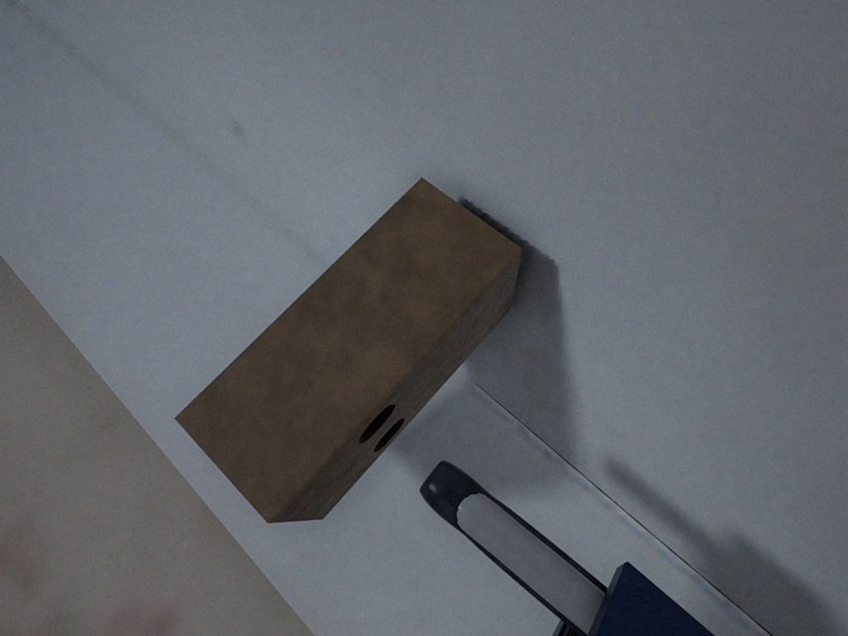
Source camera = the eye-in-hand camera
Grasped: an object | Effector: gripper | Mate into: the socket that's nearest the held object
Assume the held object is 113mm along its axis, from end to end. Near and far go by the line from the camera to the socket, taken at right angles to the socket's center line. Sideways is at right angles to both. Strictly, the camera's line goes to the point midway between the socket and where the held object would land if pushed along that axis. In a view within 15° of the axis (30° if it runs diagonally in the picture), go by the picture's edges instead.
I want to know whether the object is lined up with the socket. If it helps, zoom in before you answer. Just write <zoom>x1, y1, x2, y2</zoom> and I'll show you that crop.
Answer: <zoom>310, 370, 560, 620</zoom>
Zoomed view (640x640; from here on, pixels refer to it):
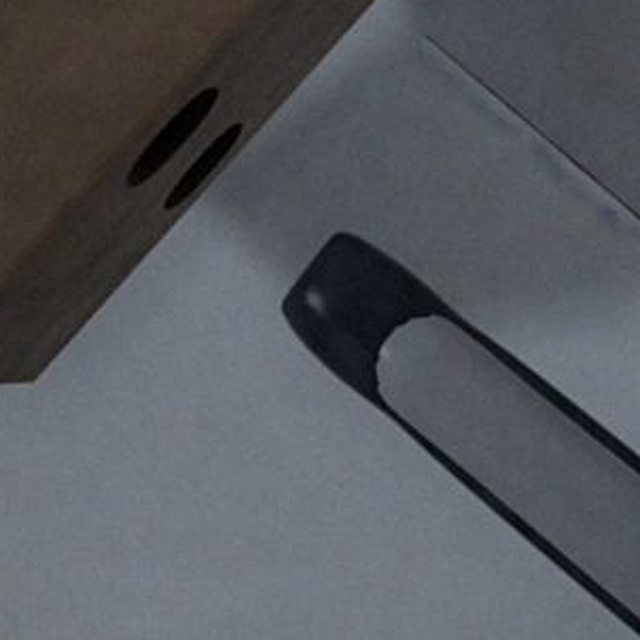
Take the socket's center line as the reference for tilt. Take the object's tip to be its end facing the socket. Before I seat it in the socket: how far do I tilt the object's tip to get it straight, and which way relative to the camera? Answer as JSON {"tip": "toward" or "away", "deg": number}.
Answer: {"tip": "away", "deg": 2}
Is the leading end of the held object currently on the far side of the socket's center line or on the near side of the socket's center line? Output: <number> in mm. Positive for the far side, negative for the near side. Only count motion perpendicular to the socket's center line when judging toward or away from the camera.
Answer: 0.4
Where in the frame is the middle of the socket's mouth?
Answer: [173, 137]
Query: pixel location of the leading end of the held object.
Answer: [308, 267]
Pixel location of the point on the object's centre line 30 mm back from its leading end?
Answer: [601, 513]
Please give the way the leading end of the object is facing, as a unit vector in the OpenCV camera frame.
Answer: [-0.78, -0.58, 0.25]
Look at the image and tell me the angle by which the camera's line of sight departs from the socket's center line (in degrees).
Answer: 77°
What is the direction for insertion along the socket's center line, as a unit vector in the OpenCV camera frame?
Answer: [-0.74, -0.61, 0.30]
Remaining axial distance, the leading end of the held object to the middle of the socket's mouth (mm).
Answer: 16.4 mm
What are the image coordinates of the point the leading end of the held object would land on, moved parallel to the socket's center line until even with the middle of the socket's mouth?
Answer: [172, 139]
